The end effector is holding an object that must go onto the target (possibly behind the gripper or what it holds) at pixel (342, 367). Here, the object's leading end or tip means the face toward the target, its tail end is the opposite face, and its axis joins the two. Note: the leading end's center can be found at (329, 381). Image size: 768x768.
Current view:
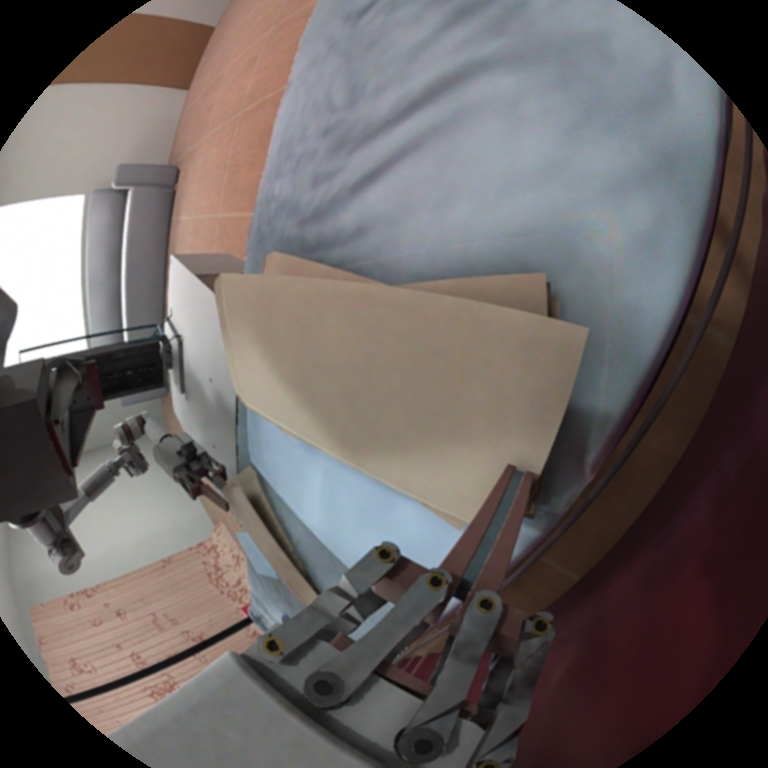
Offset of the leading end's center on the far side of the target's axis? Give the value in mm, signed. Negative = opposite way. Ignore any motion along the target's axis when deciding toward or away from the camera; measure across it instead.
-16.4
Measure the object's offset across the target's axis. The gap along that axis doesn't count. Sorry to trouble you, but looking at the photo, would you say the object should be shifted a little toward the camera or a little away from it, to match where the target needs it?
away
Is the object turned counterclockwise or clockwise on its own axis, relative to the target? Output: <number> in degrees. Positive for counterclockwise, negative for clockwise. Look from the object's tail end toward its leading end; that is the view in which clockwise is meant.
7.4
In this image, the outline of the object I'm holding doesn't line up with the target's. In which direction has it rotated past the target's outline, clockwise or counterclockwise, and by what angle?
Counterclockwise, 7.4°.
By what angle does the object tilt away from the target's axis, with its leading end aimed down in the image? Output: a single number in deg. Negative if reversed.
-12.7
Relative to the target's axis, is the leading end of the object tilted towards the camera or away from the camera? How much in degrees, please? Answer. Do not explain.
away, 1.3 deg
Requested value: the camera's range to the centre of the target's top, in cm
21.0 cm
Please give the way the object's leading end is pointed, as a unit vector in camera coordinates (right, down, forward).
[0.56, -0.41, 0.72]
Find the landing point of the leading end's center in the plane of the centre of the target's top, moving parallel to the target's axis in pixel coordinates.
(361, 373)
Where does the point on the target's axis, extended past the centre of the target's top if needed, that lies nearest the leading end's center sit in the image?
(311, 374)
